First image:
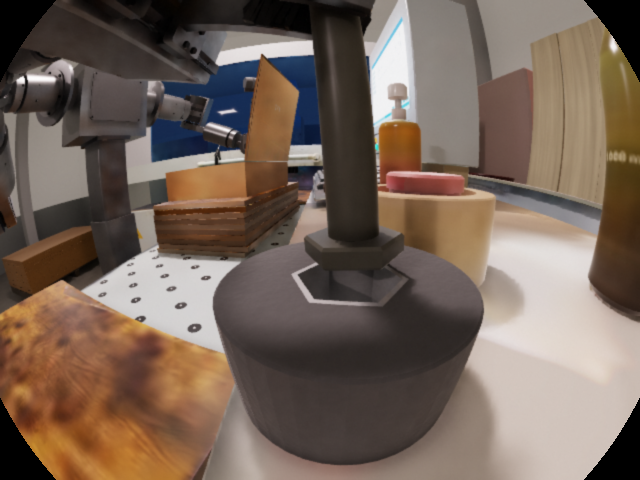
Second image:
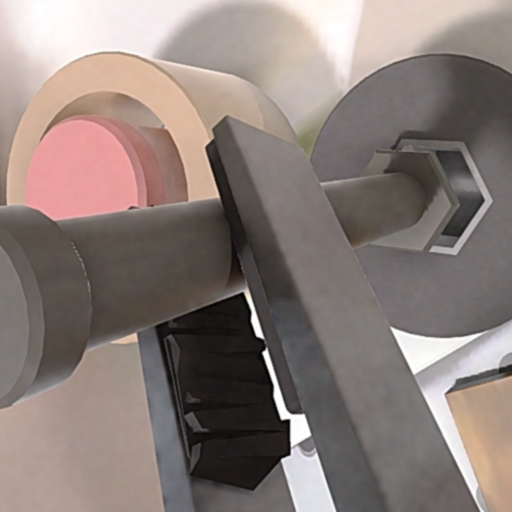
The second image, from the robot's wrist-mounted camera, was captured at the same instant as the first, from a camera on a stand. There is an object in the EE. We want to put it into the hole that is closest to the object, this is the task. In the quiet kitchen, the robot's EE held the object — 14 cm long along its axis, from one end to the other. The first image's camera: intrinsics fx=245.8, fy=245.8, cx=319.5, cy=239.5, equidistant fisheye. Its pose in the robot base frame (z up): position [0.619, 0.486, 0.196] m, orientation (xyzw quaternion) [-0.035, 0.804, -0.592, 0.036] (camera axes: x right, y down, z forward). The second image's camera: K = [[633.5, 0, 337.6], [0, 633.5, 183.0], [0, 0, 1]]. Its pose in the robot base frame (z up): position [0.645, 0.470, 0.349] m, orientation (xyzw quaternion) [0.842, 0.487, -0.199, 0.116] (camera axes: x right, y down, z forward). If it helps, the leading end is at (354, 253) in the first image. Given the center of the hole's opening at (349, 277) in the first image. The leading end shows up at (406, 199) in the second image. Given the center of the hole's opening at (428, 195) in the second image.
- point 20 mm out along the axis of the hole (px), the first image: (350, 218)
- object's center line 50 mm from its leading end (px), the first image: (345, 102)
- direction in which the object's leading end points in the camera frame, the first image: [0.07, 0.96, 0.28]
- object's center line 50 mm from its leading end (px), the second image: (335, 215)
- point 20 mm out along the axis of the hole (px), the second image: (405, 197)
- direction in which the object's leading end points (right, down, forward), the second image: [0.43, -0.05, 0.90]
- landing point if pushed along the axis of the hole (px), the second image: (413, 198)
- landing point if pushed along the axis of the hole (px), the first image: (353, 271)
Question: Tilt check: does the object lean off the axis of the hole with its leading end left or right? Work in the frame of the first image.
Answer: right
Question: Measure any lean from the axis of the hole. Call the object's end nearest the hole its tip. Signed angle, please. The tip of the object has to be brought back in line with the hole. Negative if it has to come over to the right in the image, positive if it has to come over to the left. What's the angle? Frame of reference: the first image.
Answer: 3°
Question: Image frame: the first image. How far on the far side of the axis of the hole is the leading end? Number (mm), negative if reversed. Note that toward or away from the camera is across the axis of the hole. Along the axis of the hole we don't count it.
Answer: 4.7
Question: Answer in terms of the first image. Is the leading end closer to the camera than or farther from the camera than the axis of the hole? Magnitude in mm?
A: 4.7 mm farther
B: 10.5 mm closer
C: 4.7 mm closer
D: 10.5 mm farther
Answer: A
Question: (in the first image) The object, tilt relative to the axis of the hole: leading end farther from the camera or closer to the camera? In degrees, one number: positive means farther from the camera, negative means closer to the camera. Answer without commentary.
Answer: 0
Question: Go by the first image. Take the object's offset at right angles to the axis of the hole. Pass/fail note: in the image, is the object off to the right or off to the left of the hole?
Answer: Off to the right
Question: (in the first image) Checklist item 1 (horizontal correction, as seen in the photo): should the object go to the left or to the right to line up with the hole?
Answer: Left
